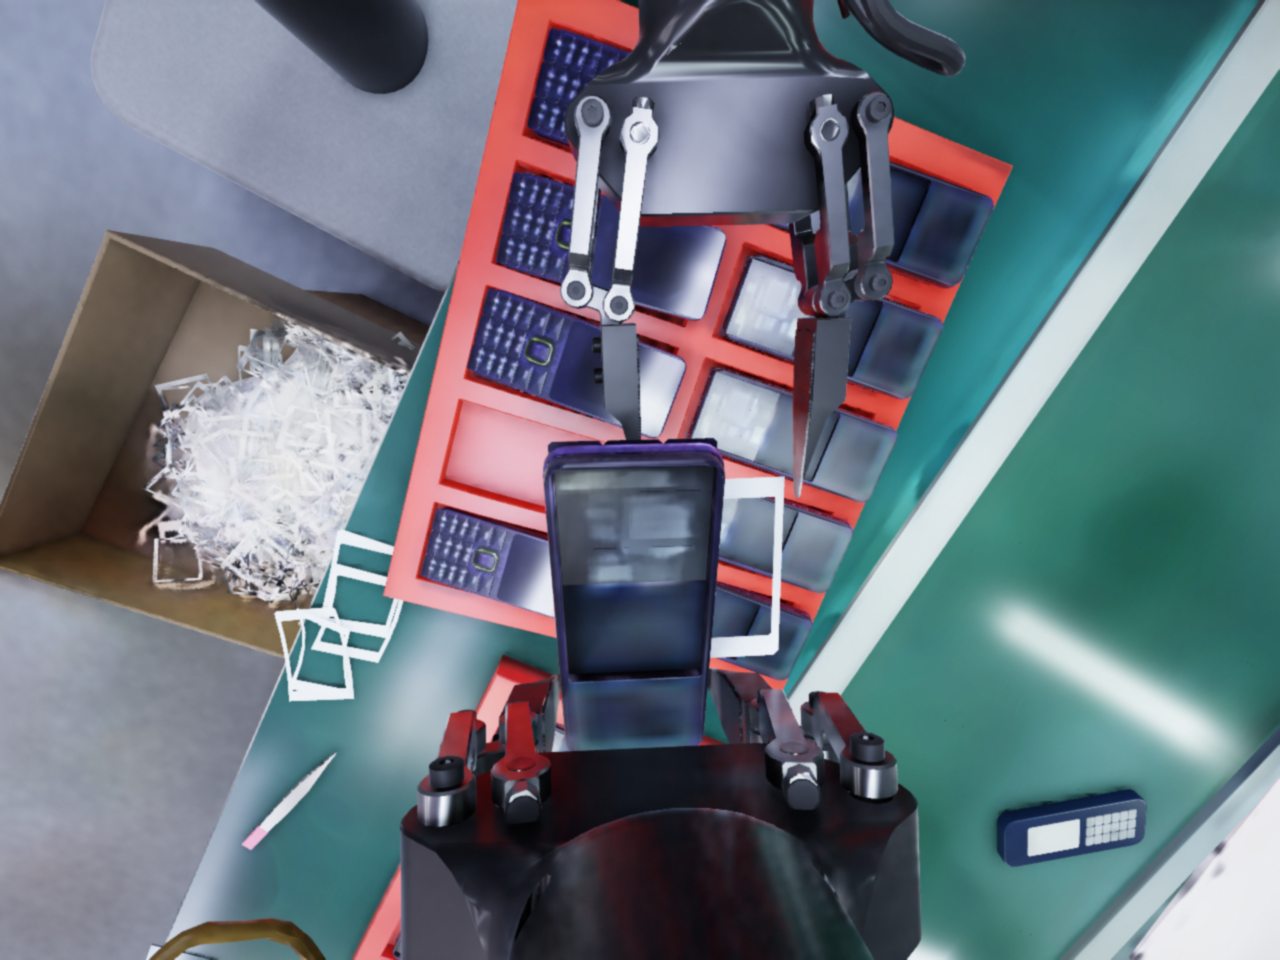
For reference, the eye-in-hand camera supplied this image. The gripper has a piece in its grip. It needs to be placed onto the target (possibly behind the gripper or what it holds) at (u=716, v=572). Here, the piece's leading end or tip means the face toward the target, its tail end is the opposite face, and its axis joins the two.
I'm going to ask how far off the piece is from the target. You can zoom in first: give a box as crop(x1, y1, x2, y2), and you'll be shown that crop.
crop(370, 390, 880, 900)
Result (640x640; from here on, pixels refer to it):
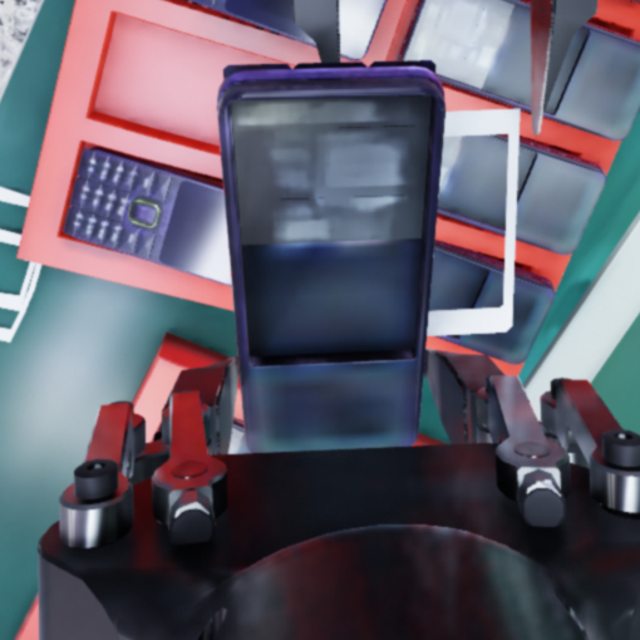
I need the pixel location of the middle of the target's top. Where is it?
(434, 228)
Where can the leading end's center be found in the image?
(330, 269)
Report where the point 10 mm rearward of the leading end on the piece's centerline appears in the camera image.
(332, 294)
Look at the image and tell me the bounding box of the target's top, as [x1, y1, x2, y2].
[349, 107, 521, 340]
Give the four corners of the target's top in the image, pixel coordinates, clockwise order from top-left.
(349, 115), (521, 107), (512, 331), (355, 340)
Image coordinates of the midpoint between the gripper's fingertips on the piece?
(330, 361)
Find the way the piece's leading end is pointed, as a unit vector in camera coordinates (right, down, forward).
[-0.06, -0.48, 0.87]
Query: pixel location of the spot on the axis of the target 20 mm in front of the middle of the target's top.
(447, 259)
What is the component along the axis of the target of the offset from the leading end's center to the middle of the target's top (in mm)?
16 mm
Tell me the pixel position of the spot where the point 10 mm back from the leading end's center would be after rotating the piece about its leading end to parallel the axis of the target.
(331, 287)
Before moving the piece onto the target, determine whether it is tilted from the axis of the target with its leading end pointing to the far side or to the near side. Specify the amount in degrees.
near side, 13 degrees
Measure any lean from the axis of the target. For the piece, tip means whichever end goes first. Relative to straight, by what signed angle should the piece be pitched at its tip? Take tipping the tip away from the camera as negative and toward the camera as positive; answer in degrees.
-13°
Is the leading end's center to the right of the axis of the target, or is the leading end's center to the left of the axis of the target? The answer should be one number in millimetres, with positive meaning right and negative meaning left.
-32
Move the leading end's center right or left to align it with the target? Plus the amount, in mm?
right, 32 mm
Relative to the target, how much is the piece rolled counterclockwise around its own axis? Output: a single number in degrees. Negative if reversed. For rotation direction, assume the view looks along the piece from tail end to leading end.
-1
